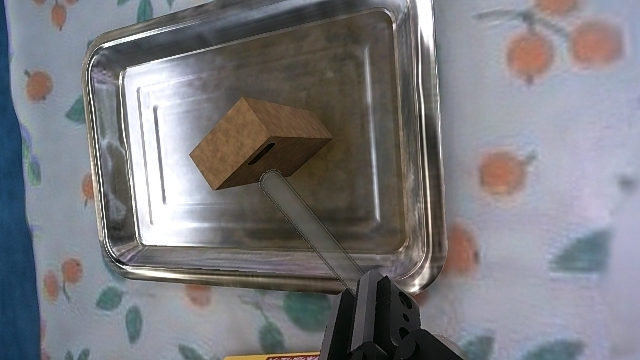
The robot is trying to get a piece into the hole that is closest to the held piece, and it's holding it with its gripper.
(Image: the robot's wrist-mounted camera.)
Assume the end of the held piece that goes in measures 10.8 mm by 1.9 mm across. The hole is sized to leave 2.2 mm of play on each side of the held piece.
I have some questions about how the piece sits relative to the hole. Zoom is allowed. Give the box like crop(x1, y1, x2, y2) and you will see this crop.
crop(210, 120, 350, 260)
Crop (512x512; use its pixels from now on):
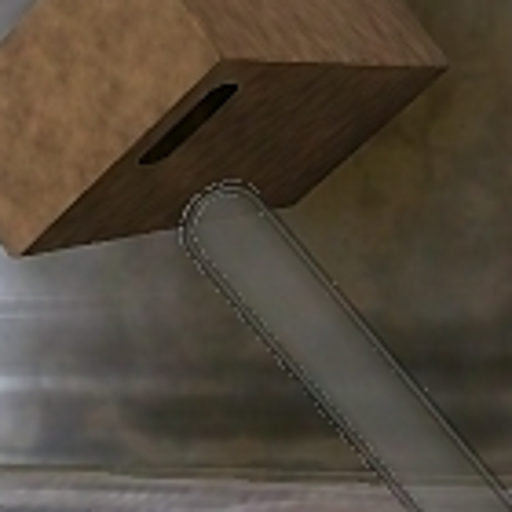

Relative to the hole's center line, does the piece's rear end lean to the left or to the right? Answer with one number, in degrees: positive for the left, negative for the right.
-5

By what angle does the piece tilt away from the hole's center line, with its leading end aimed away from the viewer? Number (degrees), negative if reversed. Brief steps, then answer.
If it were straight, the piece would be seen about 75° from end-on
It's seen about 75° from end-on
Its rear end leans 75 - 75 = 0°
Answer: 0

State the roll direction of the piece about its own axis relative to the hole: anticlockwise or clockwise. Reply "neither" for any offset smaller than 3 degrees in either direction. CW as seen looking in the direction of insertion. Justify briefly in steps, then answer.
Across its leading end, its midline runs from (173, 216) to (225, 173)
Matched to the hole, that would run from (179, 216) to (220, 172)
So it's rolled about 25° clockwise
Answer: clockwise
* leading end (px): (199, 194)
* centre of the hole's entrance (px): (188, 125)
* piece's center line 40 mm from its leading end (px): (424, 460)
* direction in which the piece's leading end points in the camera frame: [-0.65, -0.75, 0.13]
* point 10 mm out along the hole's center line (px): (236, 191)
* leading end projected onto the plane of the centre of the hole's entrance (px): (160, 139)
